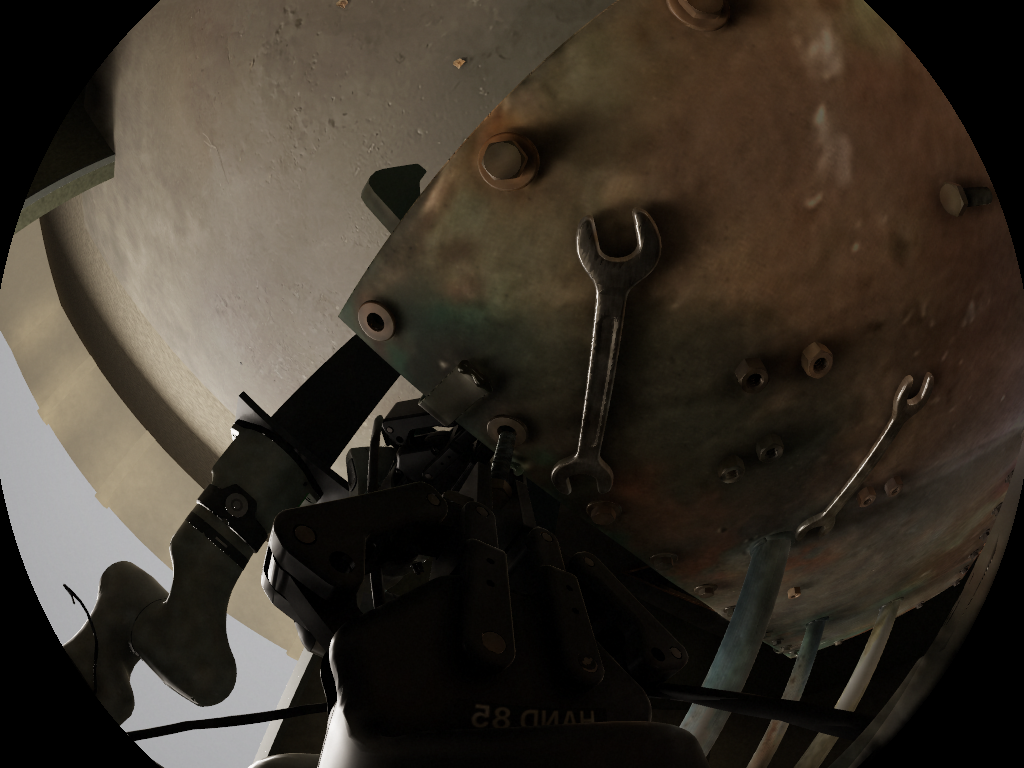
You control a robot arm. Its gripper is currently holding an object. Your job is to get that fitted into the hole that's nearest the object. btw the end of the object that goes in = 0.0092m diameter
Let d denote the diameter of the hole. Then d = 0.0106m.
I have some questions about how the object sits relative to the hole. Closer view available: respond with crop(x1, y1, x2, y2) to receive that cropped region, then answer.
crop(460, 390, 560, 490)
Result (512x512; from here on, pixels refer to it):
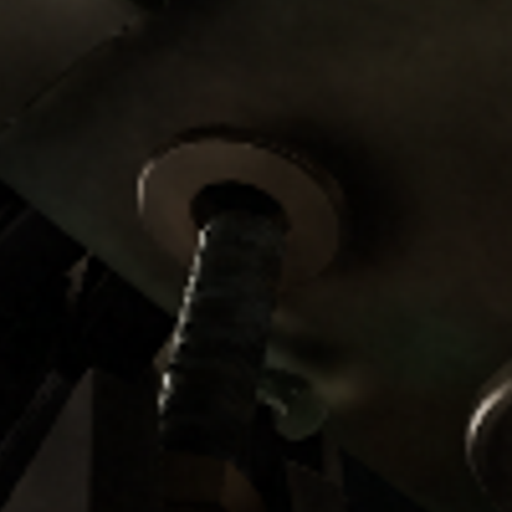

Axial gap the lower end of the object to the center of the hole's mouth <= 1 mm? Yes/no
No
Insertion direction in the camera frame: [0.23, -0.58, 0.78]

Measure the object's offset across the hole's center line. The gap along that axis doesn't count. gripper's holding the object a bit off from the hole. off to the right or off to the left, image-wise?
to the right
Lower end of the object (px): [244, 240]

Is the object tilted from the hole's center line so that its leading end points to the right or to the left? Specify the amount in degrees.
Left, 4°
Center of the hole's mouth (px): [240, 218]
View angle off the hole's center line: 46°
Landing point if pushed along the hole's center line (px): [254, 210]
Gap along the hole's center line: 0.005 m

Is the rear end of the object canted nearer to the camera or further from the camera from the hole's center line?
Nearer

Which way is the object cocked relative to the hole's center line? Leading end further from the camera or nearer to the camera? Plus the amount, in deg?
Further, 9°
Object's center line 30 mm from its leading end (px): [201, 432]

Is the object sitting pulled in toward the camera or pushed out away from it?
Pulled in toward the camera, 2 mm.

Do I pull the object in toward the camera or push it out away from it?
Push it out away from the camera, 2 mm.
